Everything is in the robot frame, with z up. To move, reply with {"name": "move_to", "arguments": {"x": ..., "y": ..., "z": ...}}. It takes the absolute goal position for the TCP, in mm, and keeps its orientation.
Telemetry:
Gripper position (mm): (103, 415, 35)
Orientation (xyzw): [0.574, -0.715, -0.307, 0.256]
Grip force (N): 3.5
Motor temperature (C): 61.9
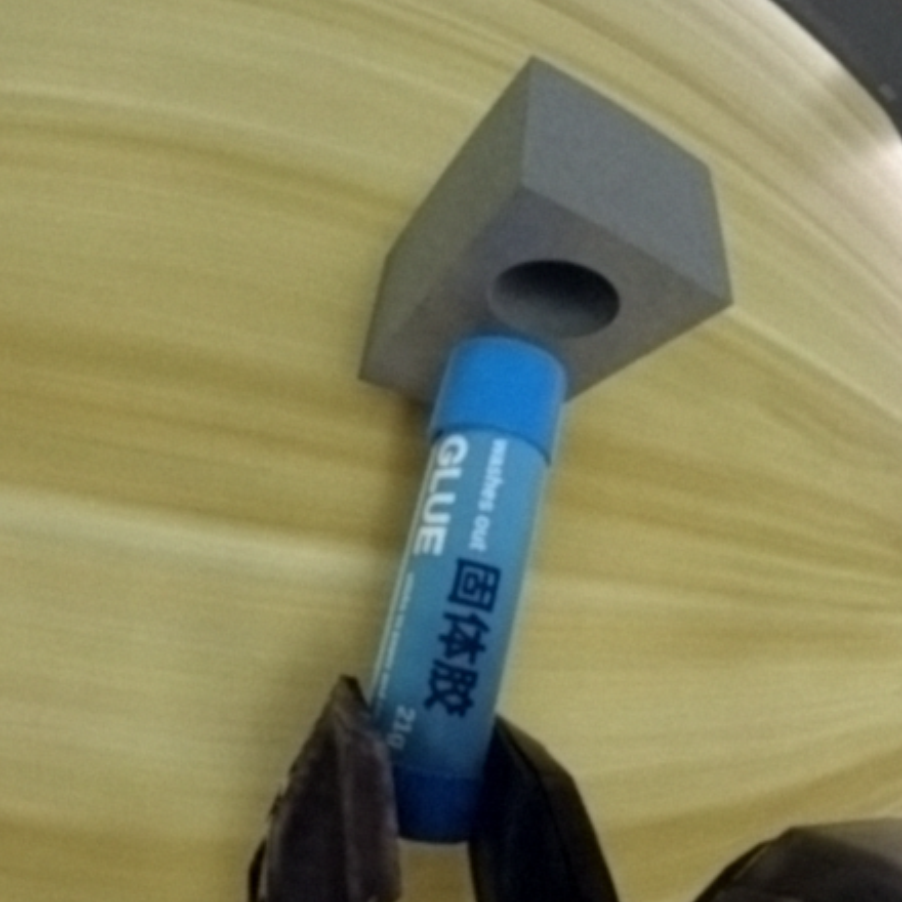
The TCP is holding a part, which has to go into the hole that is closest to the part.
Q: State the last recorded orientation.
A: [0.574, -0.715, -0.307, 0.256]

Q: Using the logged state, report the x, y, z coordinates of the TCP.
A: (103, 415, 35)
